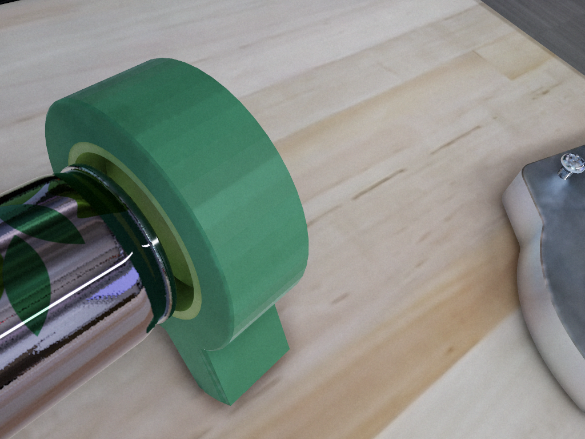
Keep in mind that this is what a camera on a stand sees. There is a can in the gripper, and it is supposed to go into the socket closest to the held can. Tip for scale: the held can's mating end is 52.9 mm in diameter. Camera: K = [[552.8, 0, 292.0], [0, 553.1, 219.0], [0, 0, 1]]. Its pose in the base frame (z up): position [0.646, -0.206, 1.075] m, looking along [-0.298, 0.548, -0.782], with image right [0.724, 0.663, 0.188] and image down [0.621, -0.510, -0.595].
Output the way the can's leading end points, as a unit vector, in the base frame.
[0.00, 1.00, -0.08]
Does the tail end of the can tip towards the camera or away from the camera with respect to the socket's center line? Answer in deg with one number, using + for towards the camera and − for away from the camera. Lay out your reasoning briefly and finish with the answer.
Leading end at x=118, y=244
30 mm back along its center line: x=20, y=302
If it were straight, that would be at x=21, y=306
The difference has a component of 1.2 px towards the camera
At about 0.55 px/mm, that's 1.2 / 0.55 = 2.2 mm
Its tail end leans asin(2.2 / 30) = 4° that way, so its leading end points away from the camera
Answer: 4
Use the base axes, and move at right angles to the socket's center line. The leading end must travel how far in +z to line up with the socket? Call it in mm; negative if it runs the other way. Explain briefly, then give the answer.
Move down in the image ≈ 0.0 mm, along [0.87, 0.00, -0.50]
Move away from the camera ≈ 0.2 mm, along [-0.50, 0.00, -0.87]
z: 0.0 × -0.5 + 0.2 × -0.87 = -0.2 mm
Answer: -0.2
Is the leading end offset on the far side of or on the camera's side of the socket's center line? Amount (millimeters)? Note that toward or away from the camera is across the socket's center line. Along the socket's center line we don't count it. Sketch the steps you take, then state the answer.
Leading end at x=118, y=244, socket at x=131, y=235
Gap along the axis ≈ 4.8 mm
Pushed straight in, it lands at x=131, y=235
Its miss has a component of 0.2 px towards the camera
Scale that way ≈ 1.15 px/mm
Offset = 0.2 / 1.15 = 0.2 mm
Answer: camera's side, 0.2 mm
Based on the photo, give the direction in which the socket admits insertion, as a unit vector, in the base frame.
[0.00, 1.00, 0.00]
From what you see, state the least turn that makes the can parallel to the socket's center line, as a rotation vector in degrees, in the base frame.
[5, 0, 0]
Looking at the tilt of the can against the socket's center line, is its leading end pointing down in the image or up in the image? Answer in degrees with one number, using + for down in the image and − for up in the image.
2
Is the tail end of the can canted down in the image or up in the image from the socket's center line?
up
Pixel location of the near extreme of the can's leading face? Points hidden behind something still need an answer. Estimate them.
x=151, y=223
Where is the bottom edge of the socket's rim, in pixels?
x=183, y=311
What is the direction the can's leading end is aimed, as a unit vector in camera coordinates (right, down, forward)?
[0.64, -0.46, 0.61]
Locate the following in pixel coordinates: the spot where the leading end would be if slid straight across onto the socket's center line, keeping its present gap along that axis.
x=118, y=244
